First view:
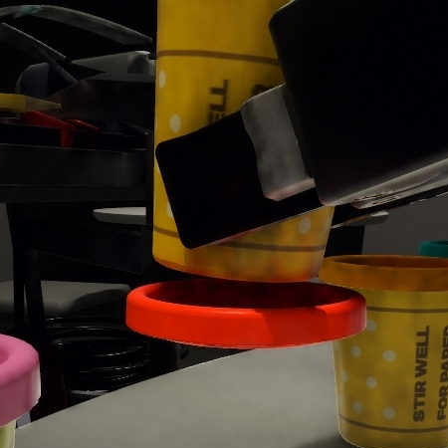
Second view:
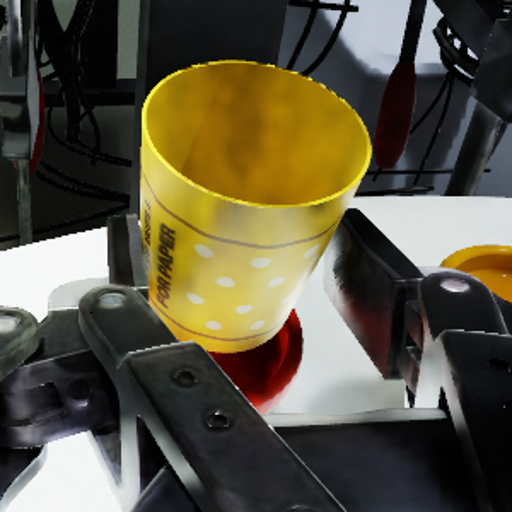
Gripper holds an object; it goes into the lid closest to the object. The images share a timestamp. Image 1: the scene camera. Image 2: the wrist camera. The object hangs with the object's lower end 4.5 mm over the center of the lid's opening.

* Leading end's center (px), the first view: (236, 268)
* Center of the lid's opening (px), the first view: (248, 293)
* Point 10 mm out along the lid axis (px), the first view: (248, 246)
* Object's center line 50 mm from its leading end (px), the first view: (263, 41)
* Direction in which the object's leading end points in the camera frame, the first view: [-0.13, 0.99, 0.10]
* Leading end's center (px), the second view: (214, 291)
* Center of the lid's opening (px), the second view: (201, 321)
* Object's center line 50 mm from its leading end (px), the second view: (251, 144)
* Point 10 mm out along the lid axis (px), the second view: (205, 293)
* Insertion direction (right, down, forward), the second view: [-0.02, 0.82, 0.57]
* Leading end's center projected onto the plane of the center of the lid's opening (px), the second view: (212, 303)
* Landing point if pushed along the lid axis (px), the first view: (236, 289)

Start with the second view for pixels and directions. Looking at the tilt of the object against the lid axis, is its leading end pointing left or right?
Left

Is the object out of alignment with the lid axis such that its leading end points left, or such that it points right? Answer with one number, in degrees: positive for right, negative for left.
-3

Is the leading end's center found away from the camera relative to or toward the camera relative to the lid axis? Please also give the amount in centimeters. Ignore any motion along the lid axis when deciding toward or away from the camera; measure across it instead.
Away, 0.7 cm

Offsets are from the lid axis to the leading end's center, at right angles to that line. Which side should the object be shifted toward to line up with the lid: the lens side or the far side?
the lens side

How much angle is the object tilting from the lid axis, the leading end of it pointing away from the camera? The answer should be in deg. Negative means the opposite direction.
+6

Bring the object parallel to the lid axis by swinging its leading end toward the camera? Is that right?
Yes
